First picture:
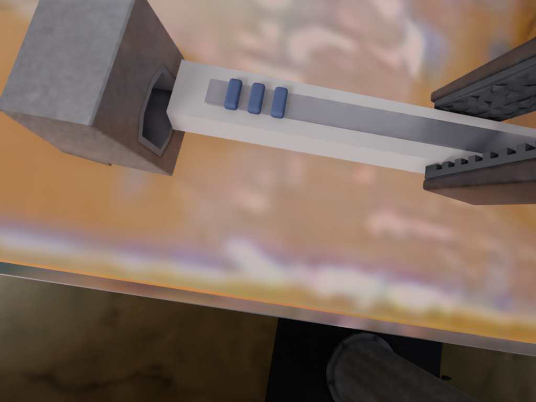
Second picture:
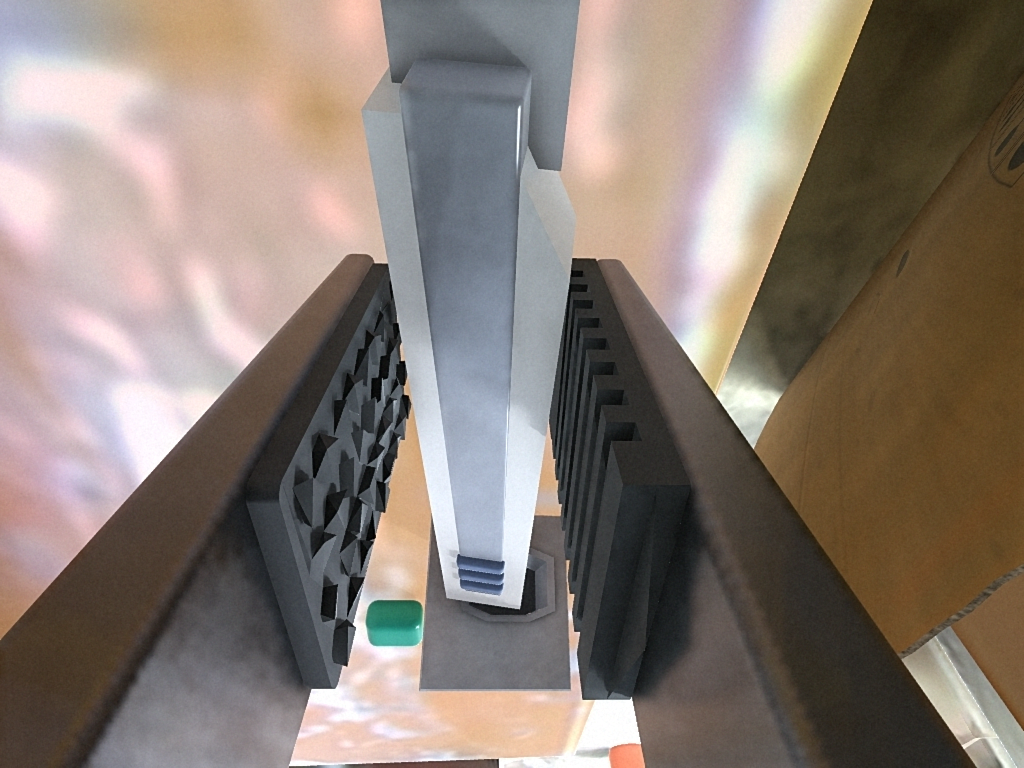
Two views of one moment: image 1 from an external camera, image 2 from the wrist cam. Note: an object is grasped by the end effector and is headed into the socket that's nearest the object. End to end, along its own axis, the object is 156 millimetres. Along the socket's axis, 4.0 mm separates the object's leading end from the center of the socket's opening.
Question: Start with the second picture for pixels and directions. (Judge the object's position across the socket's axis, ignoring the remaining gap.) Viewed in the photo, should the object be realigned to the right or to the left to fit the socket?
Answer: Right
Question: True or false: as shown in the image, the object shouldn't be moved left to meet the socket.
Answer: True
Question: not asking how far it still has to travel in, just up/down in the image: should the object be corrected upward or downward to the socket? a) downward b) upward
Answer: b
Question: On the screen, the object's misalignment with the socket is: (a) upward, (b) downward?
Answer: (b) downward
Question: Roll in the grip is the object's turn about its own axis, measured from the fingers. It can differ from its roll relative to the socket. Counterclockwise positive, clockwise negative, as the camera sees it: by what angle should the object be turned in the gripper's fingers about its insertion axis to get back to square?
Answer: 8°
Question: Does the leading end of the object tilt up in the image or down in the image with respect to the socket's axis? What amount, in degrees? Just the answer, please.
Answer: 12 degrees down
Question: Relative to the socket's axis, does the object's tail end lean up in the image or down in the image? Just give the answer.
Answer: Up
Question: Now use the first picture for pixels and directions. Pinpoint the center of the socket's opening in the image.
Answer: [161, 112]
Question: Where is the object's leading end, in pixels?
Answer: [177, 95]
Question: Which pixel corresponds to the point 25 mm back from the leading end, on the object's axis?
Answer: [255, 109]
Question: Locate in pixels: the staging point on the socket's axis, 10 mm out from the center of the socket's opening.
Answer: [190, 117]
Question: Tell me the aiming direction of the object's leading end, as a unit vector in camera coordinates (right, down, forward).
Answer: [-0.99, -0.17, -0.02]
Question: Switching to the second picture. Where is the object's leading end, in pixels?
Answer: [486, 583]
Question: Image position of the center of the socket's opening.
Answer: [508, 582]
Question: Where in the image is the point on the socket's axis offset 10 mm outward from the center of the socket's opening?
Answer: [512, 579]
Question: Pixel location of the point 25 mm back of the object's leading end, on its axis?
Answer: [485, 549]
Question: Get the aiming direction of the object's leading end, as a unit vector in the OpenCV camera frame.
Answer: [-0.03, 0.61, 0.79]
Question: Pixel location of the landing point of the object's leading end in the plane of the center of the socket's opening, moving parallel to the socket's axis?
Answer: [485, 585]
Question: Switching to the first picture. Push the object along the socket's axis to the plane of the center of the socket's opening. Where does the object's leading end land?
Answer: [165, 93]
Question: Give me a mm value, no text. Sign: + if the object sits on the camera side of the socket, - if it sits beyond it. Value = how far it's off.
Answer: -1.8
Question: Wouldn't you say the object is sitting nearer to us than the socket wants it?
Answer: No
